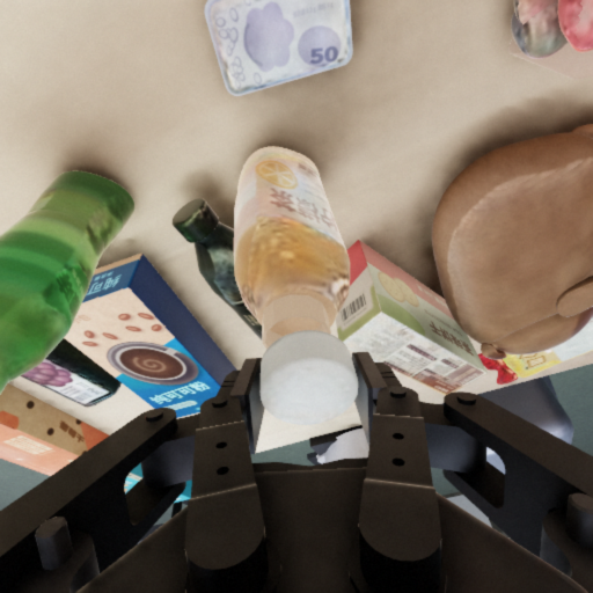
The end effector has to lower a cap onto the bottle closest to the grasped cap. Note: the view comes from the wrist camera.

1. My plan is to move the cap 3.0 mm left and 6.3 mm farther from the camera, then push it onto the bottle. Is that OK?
No. Tilt the cap's rear end 10° farther from the camera, pivoting on its leading end. Then make that move, and push it straight on.
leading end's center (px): [305, 364]
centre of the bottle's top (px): [296, 338]
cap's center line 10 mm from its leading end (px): [308, 382]
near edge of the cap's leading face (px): [302, 329]
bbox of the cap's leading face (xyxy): [260, 329, 350, 395]
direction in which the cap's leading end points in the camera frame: [-0.07, -0.55, 0.83]
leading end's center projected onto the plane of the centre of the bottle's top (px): [302, 329]
